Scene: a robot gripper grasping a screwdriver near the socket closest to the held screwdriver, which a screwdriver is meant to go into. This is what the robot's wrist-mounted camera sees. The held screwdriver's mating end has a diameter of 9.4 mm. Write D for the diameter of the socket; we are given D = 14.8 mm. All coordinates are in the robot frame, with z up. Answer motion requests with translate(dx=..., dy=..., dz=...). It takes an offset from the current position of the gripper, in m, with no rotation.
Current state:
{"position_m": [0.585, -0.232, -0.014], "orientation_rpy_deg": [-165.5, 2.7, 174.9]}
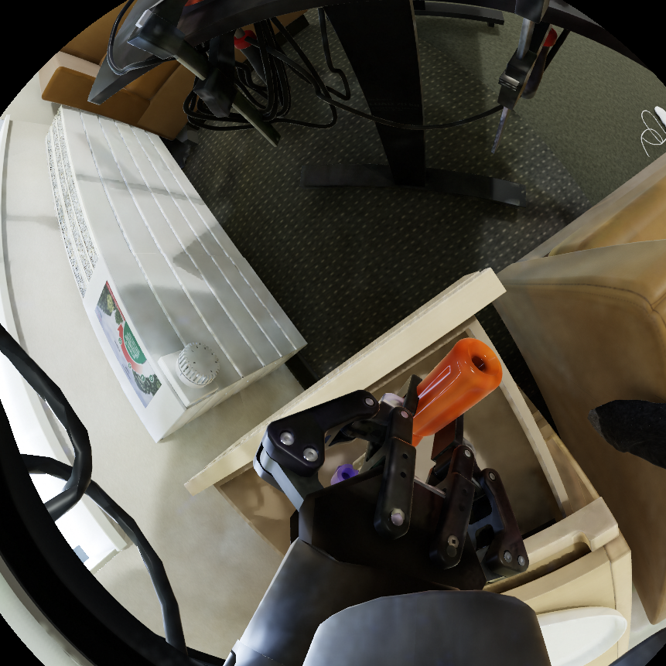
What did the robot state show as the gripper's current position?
[0.585, -0.232, -0.014]

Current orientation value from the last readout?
[-165.5, 2.7, 174.9]
